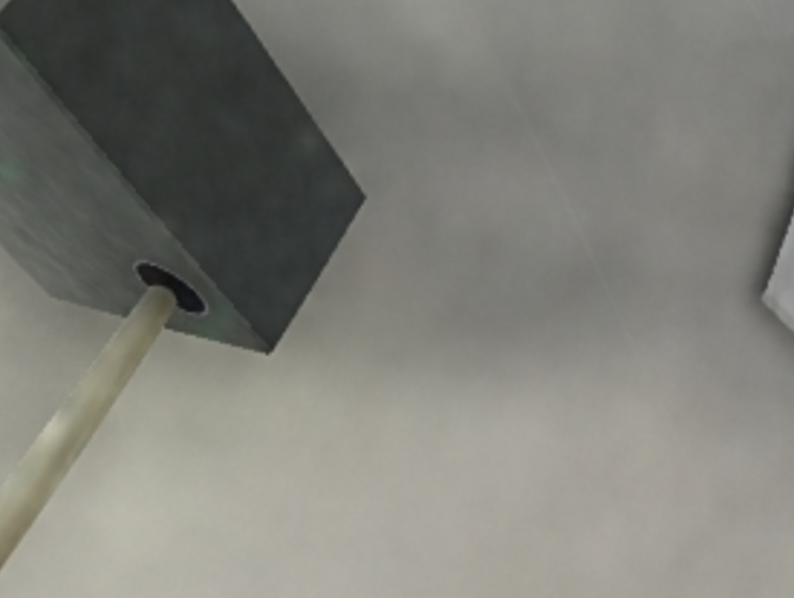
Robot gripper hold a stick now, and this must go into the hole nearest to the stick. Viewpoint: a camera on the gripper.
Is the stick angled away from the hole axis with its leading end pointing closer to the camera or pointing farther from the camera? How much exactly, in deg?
10° farther
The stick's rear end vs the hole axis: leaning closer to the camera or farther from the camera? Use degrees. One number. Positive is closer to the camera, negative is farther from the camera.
10
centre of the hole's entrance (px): [170, 288]
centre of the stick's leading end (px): [165, 292]
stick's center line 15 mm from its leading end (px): [92, 399]
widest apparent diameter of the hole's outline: 81 px
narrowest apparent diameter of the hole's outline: 26 px
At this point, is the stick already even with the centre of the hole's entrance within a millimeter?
yes
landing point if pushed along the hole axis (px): [169, 287]
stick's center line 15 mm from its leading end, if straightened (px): [86, 404]
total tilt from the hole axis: 10°
